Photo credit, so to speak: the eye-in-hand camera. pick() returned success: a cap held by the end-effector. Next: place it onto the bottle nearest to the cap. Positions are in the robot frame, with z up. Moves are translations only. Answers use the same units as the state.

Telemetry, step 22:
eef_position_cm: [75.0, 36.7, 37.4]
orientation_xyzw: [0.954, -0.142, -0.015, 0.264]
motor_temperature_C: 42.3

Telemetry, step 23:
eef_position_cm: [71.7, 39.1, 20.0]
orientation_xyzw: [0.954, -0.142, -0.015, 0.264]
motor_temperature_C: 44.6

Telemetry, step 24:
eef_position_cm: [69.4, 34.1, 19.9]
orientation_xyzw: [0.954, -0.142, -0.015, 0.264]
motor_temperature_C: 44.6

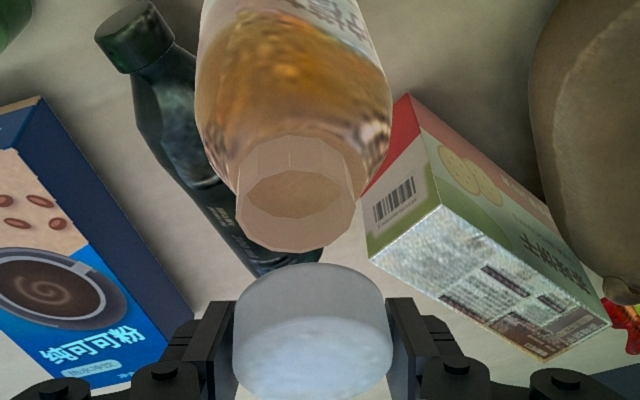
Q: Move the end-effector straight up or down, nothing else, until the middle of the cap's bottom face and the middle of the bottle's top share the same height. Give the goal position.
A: [69.4, 34.1, 17.5]
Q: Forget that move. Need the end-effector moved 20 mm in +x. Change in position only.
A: [2.0, 0.0, 0.0]
